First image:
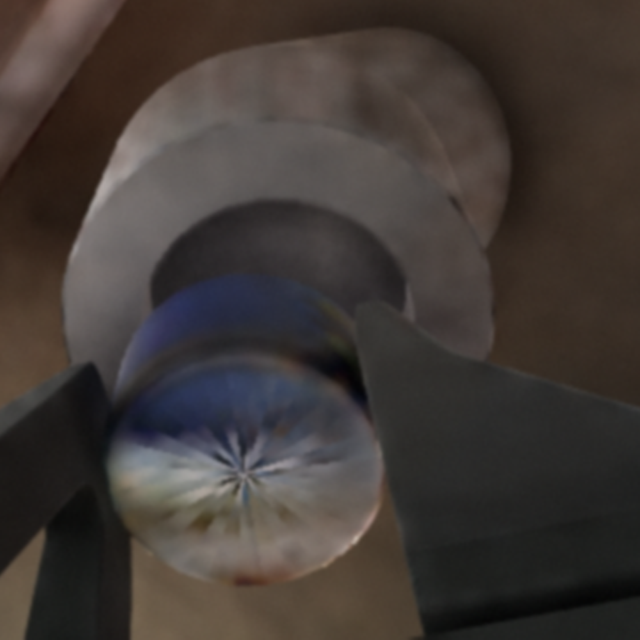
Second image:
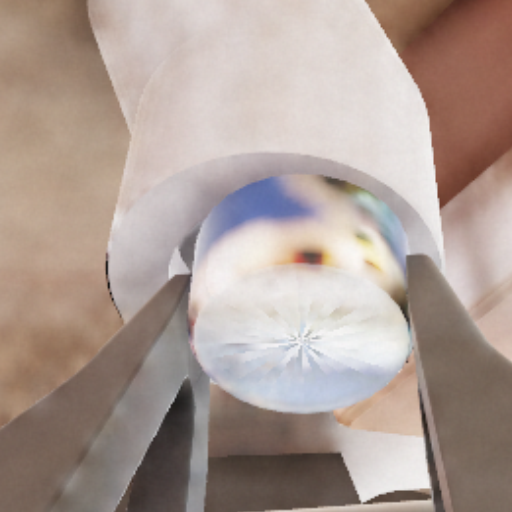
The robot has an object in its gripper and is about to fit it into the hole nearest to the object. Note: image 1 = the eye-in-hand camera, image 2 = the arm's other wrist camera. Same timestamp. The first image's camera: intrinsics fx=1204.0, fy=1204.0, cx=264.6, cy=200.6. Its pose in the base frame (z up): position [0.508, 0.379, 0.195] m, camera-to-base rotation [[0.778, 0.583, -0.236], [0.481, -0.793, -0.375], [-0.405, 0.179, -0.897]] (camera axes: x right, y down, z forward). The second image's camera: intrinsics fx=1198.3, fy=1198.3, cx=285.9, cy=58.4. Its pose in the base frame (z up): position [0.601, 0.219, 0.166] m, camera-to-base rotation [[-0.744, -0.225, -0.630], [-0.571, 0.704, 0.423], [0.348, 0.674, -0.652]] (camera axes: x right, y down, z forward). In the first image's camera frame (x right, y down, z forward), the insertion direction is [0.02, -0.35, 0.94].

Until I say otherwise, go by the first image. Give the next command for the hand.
Shift the object 2.9 mm right and 7.7 mm to the near side. Then guide it straight in.
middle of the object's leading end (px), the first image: [249, 393]
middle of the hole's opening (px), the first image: [277, 326]
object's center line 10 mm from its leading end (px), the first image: [246, 440]
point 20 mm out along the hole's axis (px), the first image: [276, 417]
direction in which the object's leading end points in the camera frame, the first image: [0.02, -0.35, 0.94]
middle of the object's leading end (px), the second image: [302, 256]
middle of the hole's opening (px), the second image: [275, 282]
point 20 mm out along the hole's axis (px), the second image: [269, 391]
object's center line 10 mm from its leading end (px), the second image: [301, 308]
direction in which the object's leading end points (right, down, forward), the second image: [0.02, -0.56, 0.83]
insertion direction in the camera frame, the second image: [0.03, -0.56, 0.83]
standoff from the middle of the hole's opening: 2.0 mm
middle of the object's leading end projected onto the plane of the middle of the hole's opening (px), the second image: [302, 246]
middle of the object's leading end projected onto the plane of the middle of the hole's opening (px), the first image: [250, 385]
